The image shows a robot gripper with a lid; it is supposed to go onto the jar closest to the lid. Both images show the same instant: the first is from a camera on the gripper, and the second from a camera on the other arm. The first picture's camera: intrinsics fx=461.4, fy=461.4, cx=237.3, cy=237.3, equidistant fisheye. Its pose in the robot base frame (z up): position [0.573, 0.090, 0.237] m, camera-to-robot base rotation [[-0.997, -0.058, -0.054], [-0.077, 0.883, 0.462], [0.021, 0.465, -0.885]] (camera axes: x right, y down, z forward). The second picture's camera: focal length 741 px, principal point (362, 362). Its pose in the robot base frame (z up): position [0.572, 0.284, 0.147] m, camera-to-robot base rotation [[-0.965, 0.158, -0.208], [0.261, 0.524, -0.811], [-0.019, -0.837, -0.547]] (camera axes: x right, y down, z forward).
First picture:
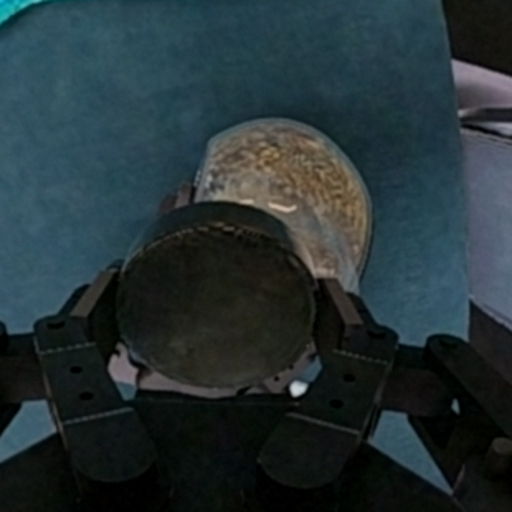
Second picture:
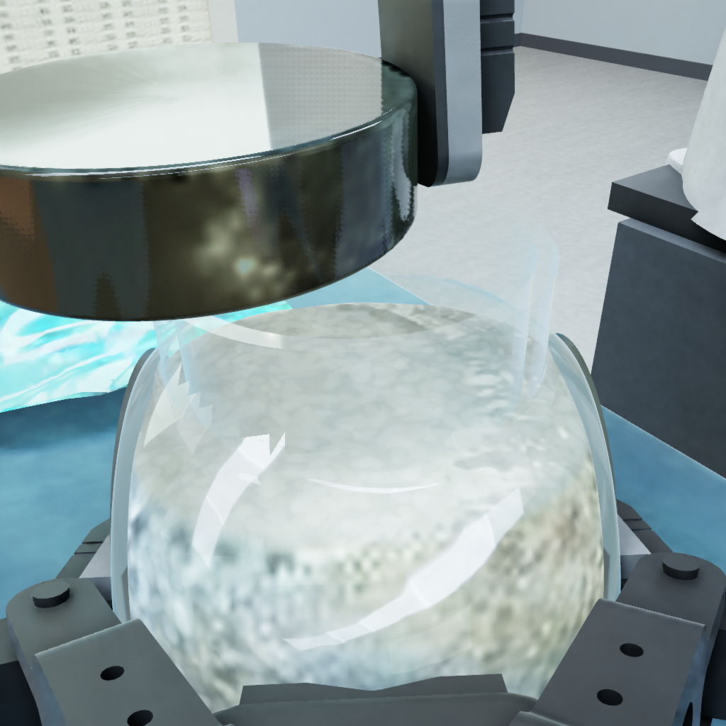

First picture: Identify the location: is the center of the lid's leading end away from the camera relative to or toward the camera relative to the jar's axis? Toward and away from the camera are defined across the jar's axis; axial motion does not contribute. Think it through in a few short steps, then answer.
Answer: The first picture: leading end at (218, 287), jar at (277, 301)
The second picture: leading end at (195, 211), jar at (351, 244)
Let g be the gap along the axis, d the offset away from the first picture's camera, and s the offset to the right in the first picture
s ≈ -20.0 mm
In the first picture it looks -7.7 mm out along the axis: 0.59 g + 0.8 d + 0.08 s = -7.7
In the second picture it looks 5.4 mm out along the axis: 0.91 g - 0.38 d + 0.15 s = 5.4
Solving: g = 4.6 mm, d = -11.0 mm
Answer: Toward

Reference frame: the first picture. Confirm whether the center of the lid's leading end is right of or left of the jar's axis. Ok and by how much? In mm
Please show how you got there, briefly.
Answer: Leading end at (218, 287), jar at (277, 301)
Gap along the axis ≈ 4.8 mm
Pushed straight on, it lands at (218, 280)
Its miss has a component of 56.8 px left
Scale that way ≈ 2.83 px/mm
Offset = 56.8 / 2.83 = 20.1 mm
Answer: Left, 20.1 mm

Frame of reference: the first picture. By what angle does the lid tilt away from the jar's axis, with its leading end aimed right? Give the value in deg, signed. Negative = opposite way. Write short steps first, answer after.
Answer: Leading end at (218, 287)
10 mm back along its center line: (217, 305)
If it were straight, that would be at (218, 305)
The difference has a component of 0.4 px left
At about 3.11 px/mm, that's 0.4 / 3.11 = 0.1 mm
Its back end leans asin(0.1 / 10) = 1° that way, so its leading end points right
Answer: 1

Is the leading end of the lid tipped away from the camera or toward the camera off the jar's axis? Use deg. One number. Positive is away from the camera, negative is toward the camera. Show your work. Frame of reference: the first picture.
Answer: If it were straight, the lid would be seen about 34° from end-on
It's seen about 34° from end-on
Its back end leans 34 - 34 = 0°
Answer: 0
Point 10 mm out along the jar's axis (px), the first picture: (280, 318)
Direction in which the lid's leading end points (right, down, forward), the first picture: [-0.01, -0.47, 0.88]
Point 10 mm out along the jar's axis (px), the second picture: (349, 178)
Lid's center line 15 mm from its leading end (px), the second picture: (178, 107)
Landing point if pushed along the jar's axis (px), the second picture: (200, 241)

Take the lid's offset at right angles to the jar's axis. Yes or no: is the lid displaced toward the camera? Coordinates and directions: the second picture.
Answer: No
